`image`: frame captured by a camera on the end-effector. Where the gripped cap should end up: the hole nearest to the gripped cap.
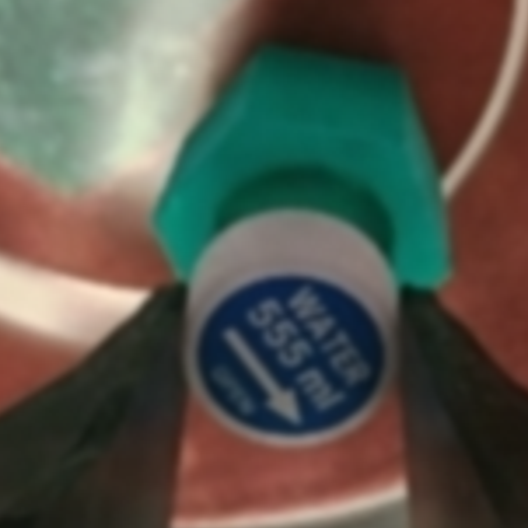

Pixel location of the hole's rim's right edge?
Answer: (395, 261)
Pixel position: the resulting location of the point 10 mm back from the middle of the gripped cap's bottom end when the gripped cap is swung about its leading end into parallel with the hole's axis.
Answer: (286, 346)
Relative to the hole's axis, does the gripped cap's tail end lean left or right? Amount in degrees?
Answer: Right, 3.1°
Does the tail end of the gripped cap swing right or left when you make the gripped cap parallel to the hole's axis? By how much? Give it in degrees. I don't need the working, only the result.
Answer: Left, 3.1°
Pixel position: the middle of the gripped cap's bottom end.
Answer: (292, 305)
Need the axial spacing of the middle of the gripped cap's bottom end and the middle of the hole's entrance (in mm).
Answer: 18.4 mm
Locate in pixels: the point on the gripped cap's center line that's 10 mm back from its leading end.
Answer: (291, 340)
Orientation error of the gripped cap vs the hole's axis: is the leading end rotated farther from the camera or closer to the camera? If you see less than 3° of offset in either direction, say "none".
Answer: Farther
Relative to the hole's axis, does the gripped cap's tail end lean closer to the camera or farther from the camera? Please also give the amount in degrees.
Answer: Closer, 6.6°
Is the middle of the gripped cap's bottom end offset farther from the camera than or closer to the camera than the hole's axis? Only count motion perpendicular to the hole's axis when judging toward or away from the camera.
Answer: Closer
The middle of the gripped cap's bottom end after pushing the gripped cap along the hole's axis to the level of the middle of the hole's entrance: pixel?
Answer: (301, 240)
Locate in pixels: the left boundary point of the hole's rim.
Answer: (206, 234)
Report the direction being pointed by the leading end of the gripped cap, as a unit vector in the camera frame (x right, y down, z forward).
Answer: [0.00, -0.41, 0.91]
